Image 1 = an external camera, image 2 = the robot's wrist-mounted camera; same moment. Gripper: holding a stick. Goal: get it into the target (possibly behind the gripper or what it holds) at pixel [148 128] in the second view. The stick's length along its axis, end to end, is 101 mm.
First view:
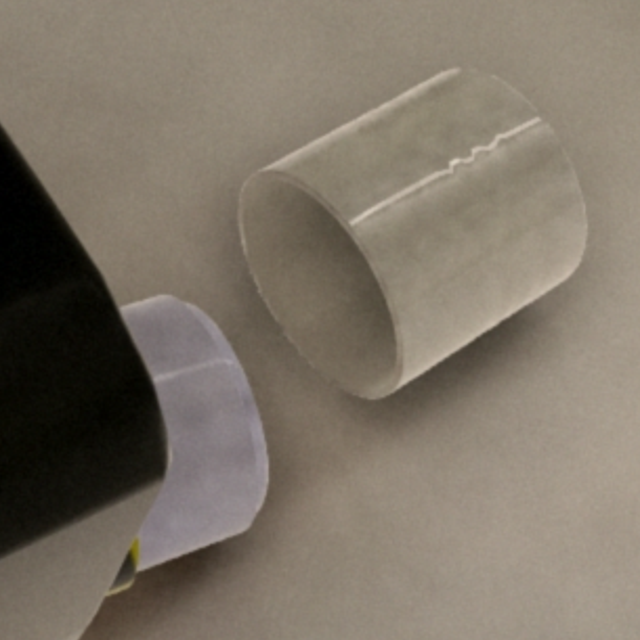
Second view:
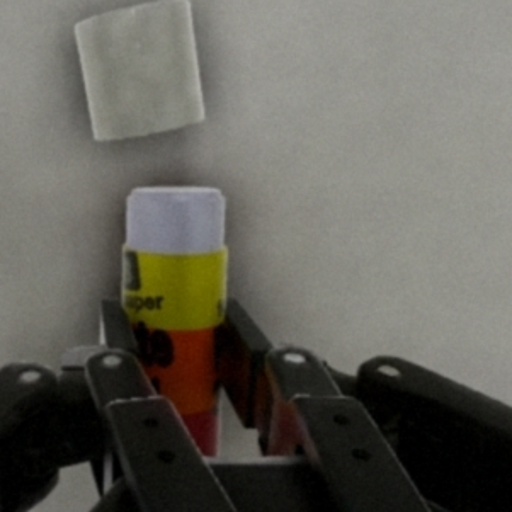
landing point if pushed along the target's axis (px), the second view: x=165, y=123
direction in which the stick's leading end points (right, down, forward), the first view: [0.83, -0.30, 0.47]

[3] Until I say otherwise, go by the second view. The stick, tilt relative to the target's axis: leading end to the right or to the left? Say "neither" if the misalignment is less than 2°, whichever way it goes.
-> right

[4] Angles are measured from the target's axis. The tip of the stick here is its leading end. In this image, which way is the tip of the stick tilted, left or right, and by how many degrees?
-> Right, 10 degrees
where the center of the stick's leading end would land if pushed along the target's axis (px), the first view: x=346, y=329

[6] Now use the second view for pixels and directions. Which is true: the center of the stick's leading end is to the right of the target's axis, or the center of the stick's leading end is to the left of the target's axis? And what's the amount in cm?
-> right, 0.46 cm

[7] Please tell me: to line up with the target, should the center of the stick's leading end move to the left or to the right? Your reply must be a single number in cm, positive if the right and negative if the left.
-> -0.46

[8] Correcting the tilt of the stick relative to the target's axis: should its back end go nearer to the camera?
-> no
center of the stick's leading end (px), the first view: x=217, y=408
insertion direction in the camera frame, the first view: [0.73, -0.48, 0.49]

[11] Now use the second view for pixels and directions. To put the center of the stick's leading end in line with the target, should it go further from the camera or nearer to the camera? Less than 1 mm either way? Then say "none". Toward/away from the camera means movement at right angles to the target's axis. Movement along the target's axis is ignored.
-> nearer

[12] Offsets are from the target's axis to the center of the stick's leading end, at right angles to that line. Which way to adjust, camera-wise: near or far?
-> Near.
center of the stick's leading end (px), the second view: x=175, y=189
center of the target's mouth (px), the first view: x=317, y=287
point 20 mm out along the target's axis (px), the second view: x=160, y=201
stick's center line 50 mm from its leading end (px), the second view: x=171, y=359
